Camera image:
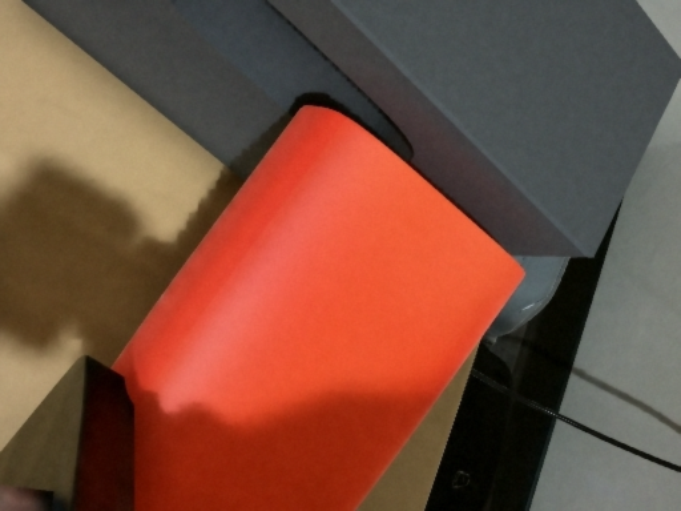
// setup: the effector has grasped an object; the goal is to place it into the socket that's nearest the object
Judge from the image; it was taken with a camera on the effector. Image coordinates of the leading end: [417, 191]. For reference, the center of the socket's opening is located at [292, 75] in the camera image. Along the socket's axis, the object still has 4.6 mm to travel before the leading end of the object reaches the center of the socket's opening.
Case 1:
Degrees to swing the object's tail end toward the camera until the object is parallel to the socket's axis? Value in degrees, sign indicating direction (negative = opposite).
13
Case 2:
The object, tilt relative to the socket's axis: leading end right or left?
right
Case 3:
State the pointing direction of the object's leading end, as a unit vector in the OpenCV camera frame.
[0.59, -0.81, 0.07]
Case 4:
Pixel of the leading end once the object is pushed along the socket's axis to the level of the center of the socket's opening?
[432, 166]
